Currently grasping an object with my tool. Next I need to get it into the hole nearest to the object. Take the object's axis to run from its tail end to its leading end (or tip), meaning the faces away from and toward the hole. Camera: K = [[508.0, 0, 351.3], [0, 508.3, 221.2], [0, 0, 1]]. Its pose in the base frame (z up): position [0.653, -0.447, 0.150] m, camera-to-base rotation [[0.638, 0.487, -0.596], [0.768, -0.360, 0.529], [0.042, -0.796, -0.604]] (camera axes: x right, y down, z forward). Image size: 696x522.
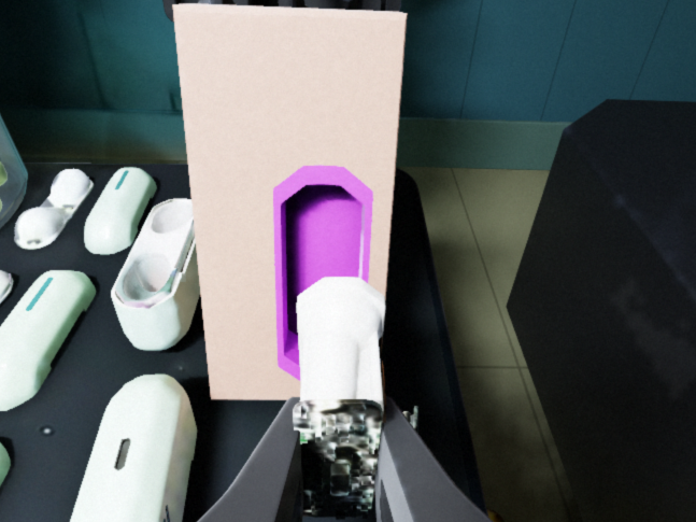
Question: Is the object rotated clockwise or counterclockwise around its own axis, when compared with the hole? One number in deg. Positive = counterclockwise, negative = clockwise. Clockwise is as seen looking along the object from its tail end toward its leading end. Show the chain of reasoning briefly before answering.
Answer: Across its leading end, its midline runs from (300, 364) to (378, 364)
Matched to the hole, that would run from (300, 364) to (378, 365)
So it's rolled about 1° counterclockwise
Answer: 1
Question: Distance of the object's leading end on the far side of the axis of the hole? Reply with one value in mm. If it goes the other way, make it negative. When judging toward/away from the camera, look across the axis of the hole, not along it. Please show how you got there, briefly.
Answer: Leading end at (339, 364), hole at (321, 285)
Gap along the axis ≈ 33.2 mm
Pushed straight in, it lands at (339, 287)
Its miss has a component of 1.2 px away from the camera
Scale that way ≈ 3.04 px/mm
Offset = 1.2 / 3.04 = 0.4 mm
Answer: 0.4
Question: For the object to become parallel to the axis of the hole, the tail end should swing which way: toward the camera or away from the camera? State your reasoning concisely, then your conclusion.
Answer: If it were straight, the object would be seen about 40° from end-on
It's seen about 54° from end-on
Its tail end leans 54 - 40 = 14° away from the camera, so its leading end points toward the camera
Answer: toward
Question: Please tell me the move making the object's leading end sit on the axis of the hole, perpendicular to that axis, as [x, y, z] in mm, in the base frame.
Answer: [-3.1, -3.8, 0.4]
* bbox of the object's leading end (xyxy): [297, 275, 384, 430]
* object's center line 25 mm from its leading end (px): (340, 478)
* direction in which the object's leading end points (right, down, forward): [-0.02, -0.62, 0.78]
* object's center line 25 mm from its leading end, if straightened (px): (340, 457)
